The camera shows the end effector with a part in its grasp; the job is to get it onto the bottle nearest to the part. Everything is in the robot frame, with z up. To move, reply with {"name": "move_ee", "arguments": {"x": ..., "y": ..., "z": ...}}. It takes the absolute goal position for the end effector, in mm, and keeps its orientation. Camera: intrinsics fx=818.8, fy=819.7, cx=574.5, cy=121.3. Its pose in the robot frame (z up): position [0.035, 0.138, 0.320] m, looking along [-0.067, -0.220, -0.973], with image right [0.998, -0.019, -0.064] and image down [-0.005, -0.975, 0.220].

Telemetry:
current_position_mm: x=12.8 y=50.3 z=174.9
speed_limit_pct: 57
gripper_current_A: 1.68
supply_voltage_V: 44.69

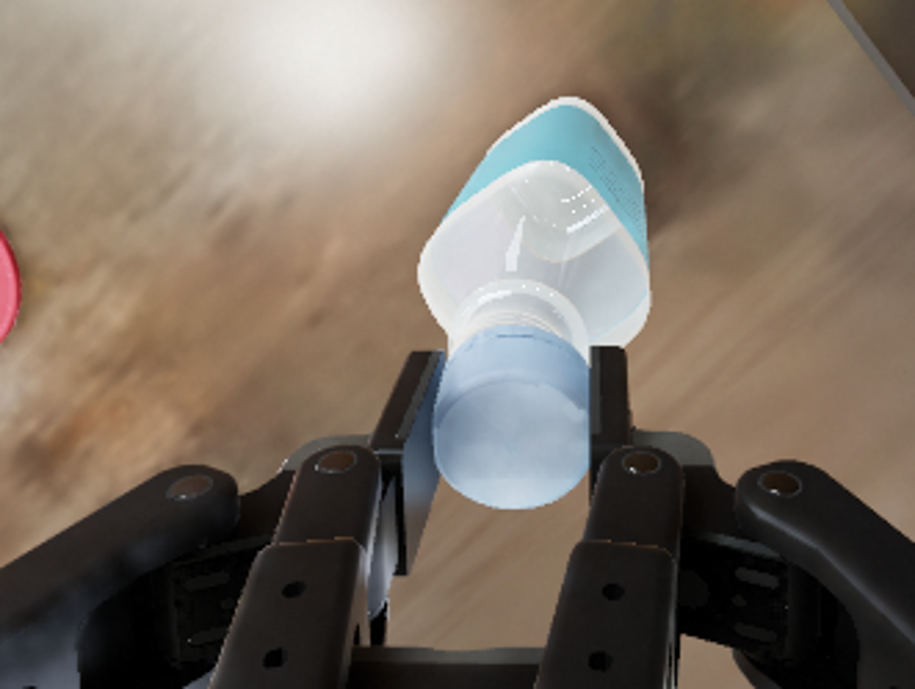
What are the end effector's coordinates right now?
x=12.8 y=50.3 z=174.9
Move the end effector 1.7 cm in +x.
{"name": "move_ee", "arguments": {"x": 29.8, "y": 50.3, "z": 174.9}}
